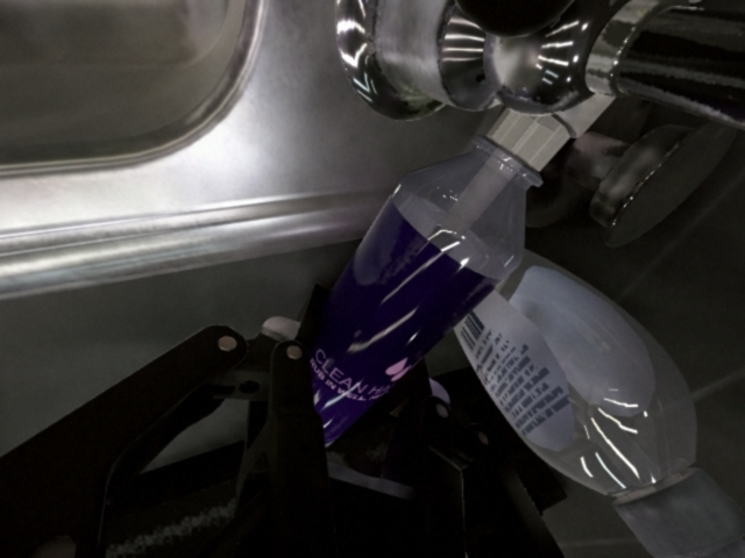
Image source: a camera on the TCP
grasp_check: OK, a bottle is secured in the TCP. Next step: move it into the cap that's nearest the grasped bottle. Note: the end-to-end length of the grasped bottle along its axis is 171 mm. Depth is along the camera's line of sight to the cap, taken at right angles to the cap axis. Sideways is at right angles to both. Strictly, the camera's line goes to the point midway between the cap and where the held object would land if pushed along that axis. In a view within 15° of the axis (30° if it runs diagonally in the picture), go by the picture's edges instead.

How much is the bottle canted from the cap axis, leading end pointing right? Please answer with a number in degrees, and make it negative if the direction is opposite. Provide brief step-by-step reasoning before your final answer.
Leading end at (540, 118)
50 mm back along its center line: (429, 255)
If it were straight, that would be at (428, 253)
The difference has a component of 2.0 px right
At about 2.75 px/mm, that's 2.0 / 2.75 = 0.7 mm
Its tail end leans asin(0.7 / 50) = 1° that way, so its leading end points left
So: -1

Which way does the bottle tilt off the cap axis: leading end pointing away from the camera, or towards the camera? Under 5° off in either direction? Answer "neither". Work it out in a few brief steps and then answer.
If it were straight, the bottle would be seen about 81° from end-on
It's seen about 80° from end-on
Its tail end leans 81 - 80 = 1° towards the camera, so its leading end points away from the camera
So: neither
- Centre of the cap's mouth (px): (541, 113)
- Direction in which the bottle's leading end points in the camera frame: [0.50, -0.70, -0.51]
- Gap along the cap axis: 1.2 mm
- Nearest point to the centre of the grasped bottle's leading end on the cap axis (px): (537, 117)
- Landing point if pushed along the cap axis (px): (544, 113)
